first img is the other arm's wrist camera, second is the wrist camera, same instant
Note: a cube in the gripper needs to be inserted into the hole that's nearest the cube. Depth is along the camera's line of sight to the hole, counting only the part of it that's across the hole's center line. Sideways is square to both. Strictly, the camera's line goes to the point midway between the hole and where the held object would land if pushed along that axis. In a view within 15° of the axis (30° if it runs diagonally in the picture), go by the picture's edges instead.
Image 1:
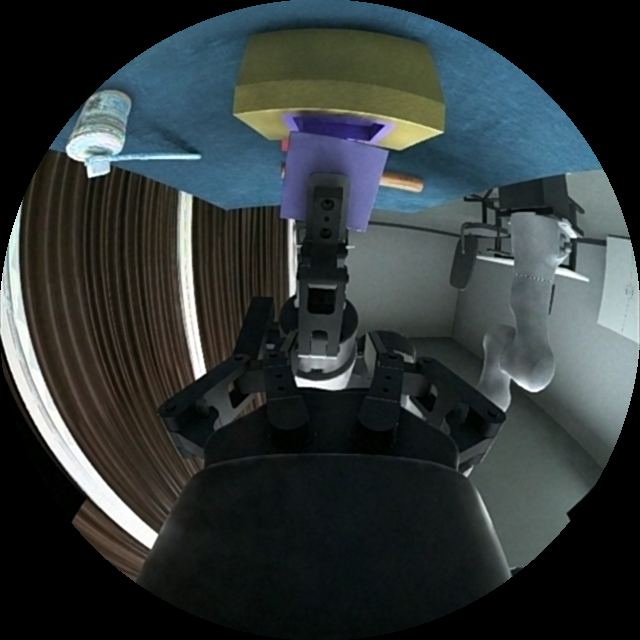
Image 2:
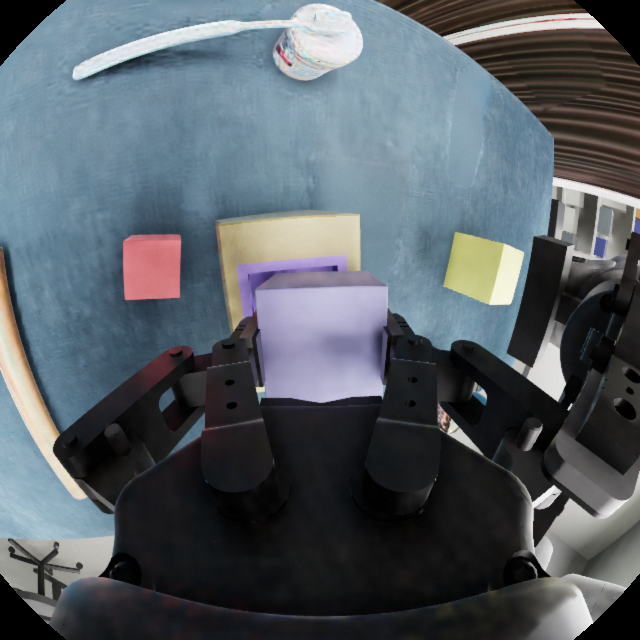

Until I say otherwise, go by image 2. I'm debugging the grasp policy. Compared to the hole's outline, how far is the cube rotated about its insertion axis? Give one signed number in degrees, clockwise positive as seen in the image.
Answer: 1.5°
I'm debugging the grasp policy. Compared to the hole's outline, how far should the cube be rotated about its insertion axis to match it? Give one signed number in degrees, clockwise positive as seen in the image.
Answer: -1.5°
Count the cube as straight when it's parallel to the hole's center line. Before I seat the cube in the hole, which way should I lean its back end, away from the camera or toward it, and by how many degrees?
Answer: Away from the camera, by 10.5 degrees.
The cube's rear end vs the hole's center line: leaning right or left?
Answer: Left
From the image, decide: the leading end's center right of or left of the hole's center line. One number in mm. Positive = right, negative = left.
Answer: 12.5
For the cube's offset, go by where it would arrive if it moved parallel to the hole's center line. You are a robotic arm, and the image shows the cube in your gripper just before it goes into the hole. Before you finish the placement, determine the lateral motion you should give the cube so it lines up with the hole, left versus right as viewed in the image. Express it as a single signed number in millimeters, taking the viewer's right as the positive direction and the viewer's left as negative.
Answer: -12.5 mm
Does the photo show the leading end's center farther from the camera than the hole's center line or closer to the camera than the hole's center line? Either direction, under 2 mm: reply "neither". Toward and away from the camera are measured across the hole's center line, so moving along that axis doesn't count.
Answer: Farther
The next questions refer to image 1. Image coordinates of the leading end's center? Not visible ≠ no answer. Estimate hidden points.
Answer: x=338, y=138
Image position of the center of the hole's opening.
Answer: x=337, y=129
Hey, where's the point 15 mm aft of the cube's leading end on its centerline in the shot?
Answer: x=333, y=161
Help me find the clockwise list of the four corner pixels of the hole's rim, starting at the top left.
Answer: x=292, y=117, x=385, y=125, x=369, y=141, x=302, y=136
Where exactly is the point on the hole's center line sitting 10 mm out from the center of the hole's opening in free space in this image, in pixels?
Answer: x=336, y=142
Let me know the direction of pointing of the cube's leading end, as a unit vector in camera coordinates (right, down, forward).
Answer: [0.17, -0.68, -0.71]
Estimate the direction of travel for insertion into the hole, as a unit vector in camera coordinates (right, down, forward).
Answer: [0.06, -0.83, -0.56]
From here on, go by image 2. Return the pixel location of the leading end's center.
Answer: x=322, y=316
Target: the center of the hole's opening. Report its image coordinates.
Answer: x=296, y=311
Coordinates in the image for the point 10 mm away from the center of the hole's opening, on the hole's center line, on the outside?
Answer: x=298, y=317
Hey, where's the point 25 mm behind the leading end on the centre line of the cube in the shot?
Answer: x=322, y=330
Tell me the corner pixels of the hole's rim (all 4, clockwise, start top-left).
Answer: x=247, y=273, x=337, y=265, x=339, y=344, x=258, y=354
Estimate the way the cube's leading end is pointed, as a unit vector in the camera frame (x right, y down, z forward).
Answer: [0.01, -0.28, 0.96]
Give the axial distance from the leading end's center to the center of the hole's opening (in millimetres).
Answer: 10.0
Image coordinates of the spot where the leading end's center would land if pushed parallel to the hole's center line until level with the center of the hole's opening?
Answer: x=319, y=310
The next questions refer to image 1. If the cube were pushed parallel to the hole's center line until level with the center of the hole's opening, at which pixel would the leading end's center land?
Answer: x=339, y=124
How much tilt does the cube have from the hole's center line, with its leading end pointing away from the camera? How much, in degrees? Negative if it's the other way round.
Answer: -11.6
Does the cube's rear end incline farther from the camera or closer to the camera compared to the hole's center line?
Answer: Farther
